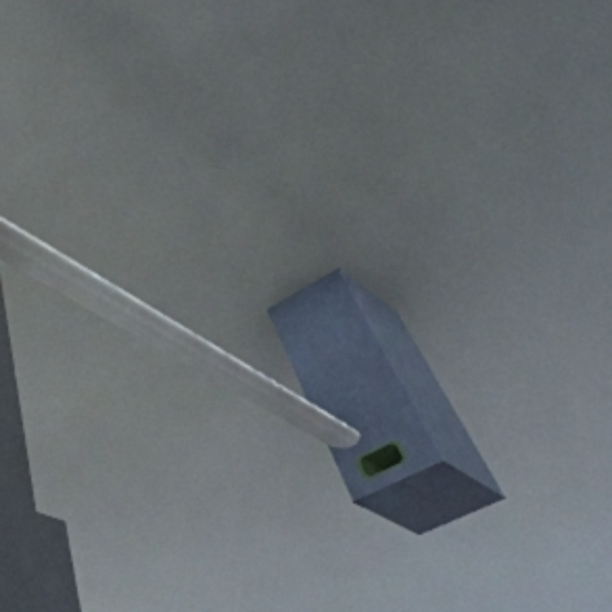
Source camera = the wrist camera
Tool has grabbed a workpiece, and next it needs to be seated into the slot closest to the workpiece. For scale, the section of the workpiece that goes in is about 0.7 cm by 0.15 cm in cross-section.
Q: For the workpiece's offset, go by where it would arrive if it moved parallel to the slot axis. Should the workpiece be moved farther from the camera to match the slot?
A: Yes
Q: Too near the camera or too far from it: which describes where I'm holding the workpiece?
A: Too near the camera.
